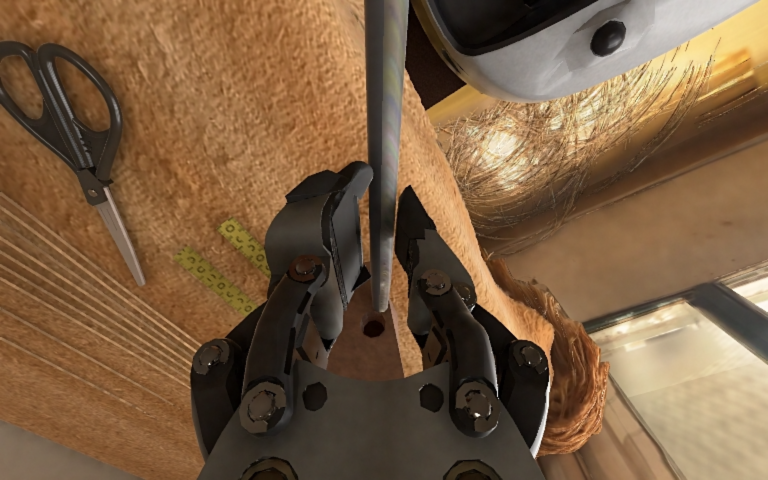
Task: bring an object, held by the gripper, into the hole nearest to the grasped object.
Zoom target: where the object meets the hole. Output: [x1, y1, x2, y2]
[320, 260, 420, 360]
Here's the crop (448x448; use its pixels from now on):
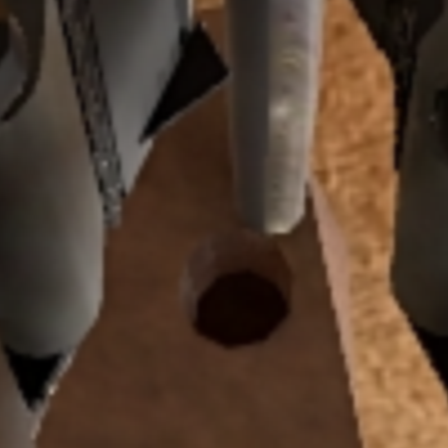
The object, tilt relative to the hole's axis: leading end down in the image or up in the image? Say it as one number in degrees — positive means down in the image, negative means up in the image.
19
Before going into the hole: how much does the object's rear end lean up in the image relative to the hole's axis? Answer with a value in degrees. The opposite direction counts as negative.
19
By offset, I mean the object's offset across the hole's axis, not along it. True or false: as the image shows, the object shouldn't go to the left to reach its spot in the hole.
False
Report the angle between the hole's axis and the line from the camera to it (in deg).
9 degrees
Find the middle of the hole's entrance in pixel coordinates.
(236, 286)
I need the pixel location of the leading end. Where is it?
(270, 203)
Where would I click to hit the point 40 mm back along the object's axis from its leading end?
(274, 27)
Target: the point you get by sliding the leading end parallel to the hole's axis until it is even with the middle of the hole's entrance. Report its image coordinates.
(270, 209)
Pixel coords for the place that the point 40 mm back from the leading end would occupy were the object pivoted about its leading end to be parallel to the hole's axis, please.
(269, 126)
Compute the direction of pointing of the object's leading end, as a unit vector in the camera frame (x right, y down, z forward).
[-0.02, 0.70, 0.72]
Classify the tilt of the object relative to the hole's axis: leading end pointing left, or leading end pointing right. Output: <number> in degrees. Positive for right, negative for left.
-1
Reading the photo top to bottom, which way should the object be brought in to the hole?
Toward the bottom
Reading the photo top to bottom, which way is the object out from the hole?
Toward the top
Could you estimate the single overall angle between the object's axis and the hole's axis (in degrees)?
19 degrees
